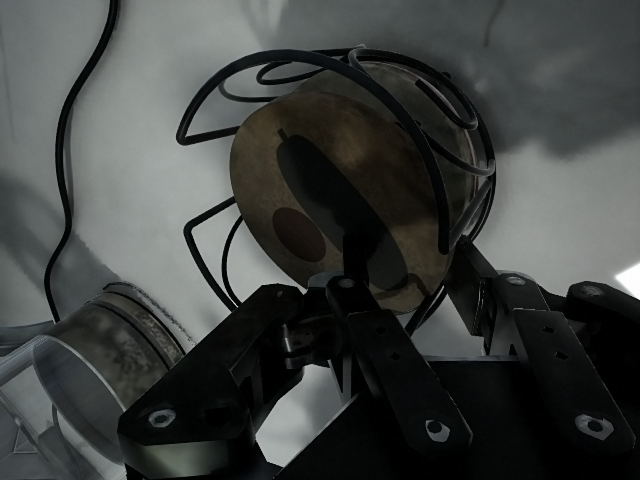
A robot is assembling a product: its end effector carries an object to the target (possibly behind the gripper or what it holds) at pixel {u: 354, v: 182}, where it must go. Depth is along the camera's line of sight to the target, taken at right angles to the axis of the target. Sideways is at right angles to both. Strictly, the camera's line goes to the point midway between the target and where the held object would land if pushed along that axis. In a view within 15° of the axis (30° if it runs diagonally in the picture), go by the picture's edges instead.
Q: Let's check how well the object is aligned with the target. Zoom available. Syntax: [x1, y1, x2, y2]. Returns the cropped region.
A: [200, 0, 580, 380]
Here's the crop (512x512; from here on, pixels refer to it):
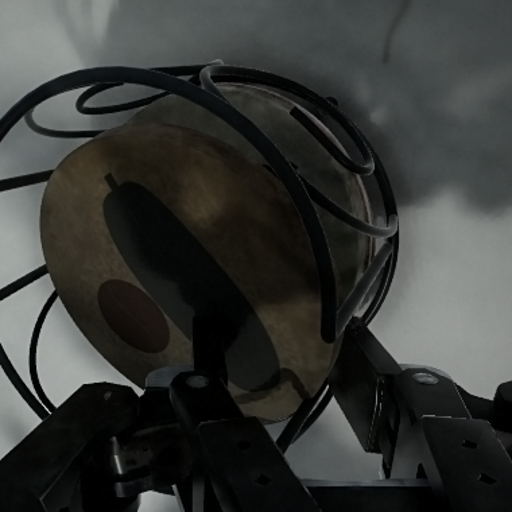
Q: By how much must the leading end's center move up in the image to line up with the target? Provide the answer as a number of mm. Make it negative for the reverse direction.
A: 5.2
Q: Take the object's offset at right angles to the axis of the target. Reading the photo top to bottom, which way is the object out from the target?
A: Toward the bottom
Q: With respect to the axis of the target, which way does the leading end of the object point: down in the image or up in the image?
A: Up
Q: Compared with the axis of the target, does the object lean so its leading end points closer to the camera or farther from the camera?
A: Closer
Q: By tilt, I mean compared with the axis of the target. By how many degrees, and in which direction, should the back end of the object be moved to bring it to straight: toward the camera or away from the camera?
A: 12°, toward the camera
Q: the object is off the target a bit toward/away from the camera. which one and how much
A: toward, 1.3 mm
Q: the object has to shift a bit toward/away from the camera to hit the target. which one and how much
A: away, 1.3 mm
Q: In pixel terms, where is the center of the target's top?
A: (208, 245)
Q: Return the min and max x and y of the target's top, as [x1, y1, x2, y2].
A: [89, 90, 358, 374]
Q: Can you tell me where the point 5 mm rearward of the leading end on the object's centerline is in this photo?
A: (176, 291)
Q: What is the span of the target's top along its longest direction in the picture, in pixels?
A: 296 px
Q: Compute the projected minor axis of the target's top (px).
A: 256 px
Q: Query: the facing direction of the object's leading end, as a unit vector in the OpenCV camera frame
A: [0.54, -0.58, 0.61]
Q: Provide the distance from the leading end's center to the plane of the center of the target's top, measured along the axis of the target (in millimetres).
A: 25.6 mm
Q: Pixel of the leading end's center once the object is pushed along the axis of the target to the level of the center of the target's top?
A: (220, 255)
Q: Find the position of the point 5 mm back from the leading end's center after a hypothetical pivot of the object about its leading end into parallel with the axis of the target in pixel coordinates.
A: (177, 288)
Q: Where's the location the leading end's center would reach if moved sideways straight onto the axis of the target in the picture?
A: (172, 271)
